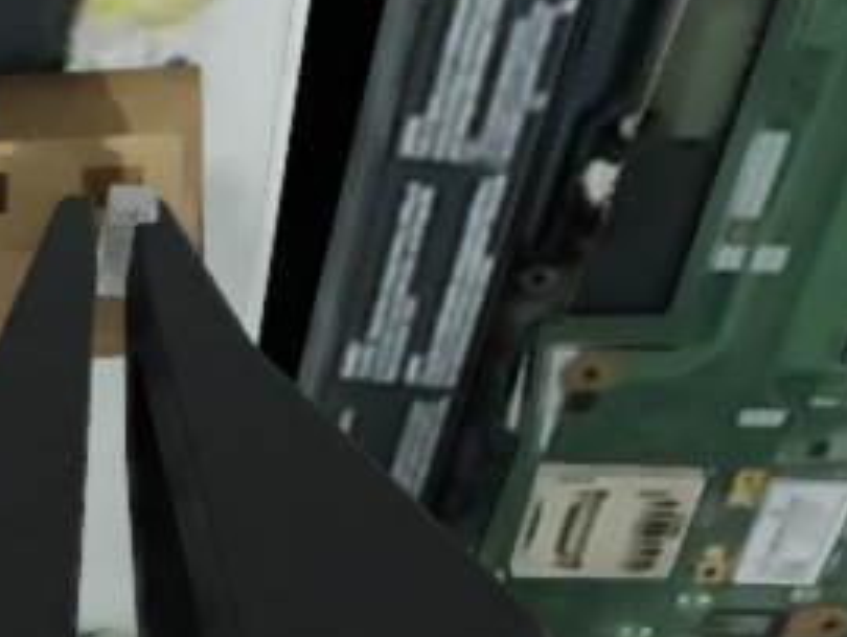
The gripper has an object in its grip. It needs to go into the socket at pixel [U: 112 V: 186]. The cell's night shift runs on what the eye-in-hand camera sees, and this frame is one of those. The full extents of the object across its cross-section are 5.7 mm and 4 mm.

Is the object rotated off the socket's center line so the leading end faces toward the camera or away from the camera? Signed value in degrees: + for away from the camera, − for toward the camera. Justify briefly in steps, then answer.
Leading end at [123, 278]
20 mm back along its center line: [134, 210]
If it were straight, that would be at [100, 193]
The difference has a component of 22.5 px toward the camera
At about 9.58 px/mm, that's 22.5 / 9.58 = 2.3 mm
Its back end leans asin(2.3 / 20) = 7° that way, so its leading end points away from the camera
=> 7

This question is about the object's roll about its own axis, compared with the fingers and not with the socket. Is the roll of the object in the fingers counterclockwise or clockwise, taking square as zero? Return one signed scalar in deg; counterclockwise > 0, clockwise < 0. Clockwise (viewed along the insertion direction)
-1

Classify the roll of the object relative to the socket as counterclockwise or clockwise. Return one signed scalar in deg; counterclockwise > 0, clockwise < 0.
-1

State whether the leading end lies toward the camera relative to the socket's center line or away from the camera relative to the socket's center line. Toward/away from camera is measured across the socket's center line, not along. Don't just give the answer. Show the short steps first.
Leading end at [123, 278], socket at [112, 186]
Gap along the axis ≈ 5.6 mm
Pushed straight in, it lands at [128, 298]
Its miss has a component of 112.3 px toward the camera
Scale that way ≈ 8.45 px/mm
Offset = 112.3 / 8.45 = 13.3 mm
=> toward

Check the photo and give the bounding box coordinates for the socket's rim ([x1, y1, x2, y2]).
[81, 164, 143, 209]

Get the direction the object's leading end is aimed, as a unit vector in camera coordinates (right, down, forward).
[-0.07, 0.43, 0.90]

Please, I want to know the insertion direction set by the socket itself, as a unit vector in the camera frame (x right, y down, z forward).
[0.09, 0.50, 0.86]
